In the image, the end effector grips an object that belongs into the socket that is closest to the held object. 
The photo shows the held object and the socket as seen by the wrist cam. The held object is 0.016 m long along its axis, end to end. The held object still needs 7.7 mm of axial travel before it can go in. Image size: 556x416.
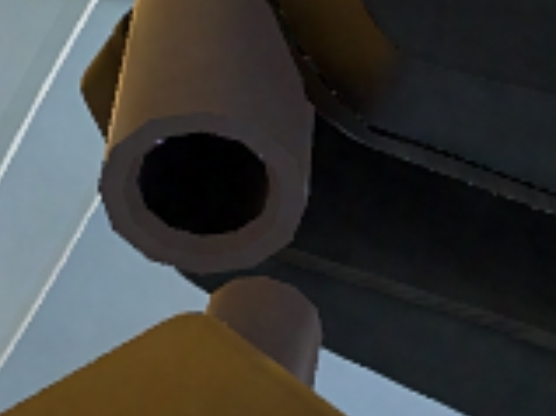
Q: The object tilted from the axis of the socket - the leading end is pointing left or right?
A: right

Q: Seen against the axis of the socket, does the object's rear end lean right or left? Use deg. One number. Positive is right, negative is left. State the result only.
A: -7

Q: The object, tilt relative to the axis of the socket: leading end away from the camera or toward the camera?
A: away

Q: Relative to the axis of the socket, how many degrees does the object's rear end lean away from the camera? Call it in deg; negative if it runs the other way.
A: -4

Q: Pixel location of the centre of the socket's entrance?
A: [202, 194]

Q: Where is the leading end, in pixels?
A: [262, 325]

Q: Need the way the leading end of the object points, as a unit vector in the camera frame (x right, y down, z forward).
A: [0.16, -0.48, 0.86]

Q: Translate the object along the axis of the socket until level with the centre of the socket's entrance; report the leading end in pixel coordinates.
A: [274, 201]

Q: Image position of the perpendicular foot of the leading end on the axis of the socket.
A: [184, 318]

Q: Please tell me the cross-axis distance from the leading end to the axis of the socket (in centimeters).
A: 0.30 cm

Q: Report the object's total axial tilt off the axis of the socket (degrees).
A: 8°
